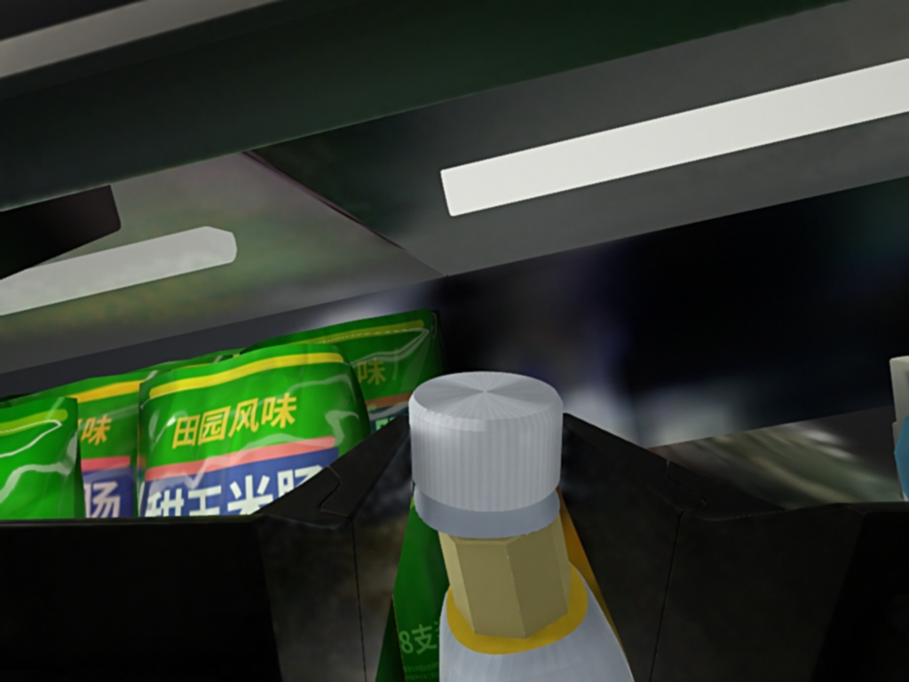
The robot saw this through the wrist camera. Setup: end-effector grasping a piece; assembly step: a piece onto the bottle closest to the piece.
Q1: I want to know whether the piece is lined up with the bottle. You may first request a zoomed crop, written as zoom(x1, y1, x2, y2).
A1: zoom(340, 370, 590, 620)
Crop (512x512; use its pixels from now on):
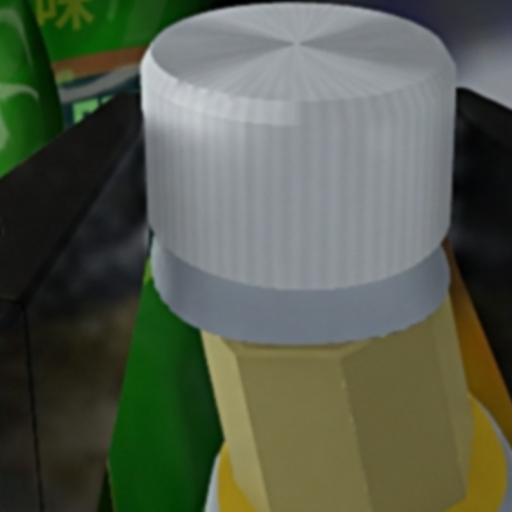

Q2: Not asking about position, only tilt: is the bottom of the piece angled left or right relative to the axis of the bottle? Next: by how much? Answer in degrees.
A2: left, 11°

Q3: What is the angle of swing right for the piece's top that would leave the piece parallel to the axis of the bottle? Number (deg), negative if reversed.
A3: -11

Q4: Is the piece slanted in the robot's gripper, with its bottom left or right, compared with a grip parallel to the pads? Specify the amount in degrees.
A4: right, 1°

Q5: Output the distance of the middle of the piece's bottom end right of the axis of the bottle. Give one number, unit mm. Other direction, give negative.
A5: -2.0

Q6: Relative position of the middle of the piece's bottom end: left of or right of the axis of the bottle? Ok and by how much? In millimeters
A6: left, 2.0 mm

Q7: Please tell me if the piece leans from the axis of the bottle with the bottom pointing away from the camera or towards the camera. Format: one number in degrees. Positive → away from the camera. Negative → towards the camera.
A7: 7

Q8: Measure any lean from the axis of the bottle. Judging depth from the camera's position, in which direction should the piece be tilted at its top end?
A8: Away from the camera's position

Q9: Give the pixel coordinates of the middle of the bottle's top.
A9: x=320, y=284

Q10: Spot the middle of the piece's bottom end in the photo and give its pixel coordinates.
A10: x=296, y=246

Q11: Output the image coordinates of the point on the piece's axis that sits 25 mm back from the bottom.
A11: x=296, y=55

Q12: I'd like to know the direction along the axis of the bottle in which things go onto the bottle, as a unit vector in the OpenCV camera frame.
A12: [0.21, 0.97, 0.09]

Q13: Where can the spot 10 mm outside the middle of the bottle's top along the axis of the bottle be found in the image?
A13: x=304, y=209

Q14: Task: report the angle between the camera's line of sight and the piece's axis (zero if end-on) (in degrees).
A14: 58°

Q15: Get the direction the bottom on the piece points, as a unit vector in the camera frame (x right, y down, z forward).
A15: [0.01, 0.98, 0.21]

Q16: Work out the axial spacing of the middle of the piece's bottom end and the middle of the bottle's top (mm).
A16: 5.6 mm

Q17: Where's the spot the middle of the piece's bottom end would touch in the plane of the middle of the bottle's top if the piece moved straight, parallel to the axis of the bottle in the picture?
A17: x=305, y=288
